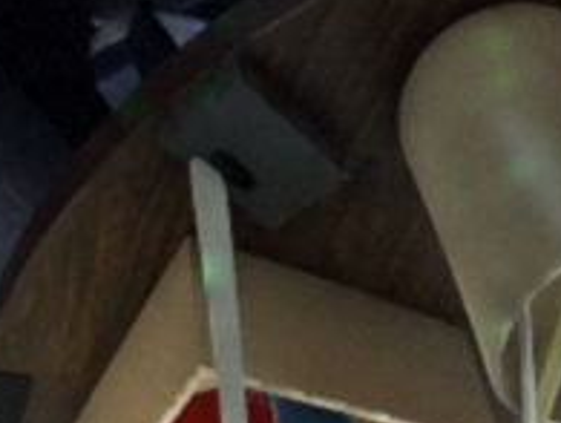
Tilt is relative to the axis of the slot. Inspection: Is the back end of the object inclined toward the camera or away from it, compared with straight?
The back end is inclined 3.9° away from the camera.

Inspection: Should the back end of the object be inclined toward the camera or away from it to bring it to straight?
The back end should be inclined 3.9° toward the camera.

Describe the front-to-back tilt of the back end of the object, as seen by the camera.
Leaning away from the camera

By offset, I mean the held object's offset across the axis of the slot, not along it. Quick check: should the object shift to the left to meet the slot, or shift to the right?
It should shift to the right.

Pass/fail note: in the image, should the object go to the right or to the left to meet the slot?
To the right

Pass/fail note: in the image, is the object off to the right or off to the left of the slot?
Off to the left

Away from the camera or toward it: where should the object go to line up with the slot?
Away from it

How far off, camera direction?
3.8 mm too close to the camera.

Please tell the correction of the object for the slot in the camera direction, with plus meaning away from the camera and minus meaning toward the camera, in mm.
+3.8 mm
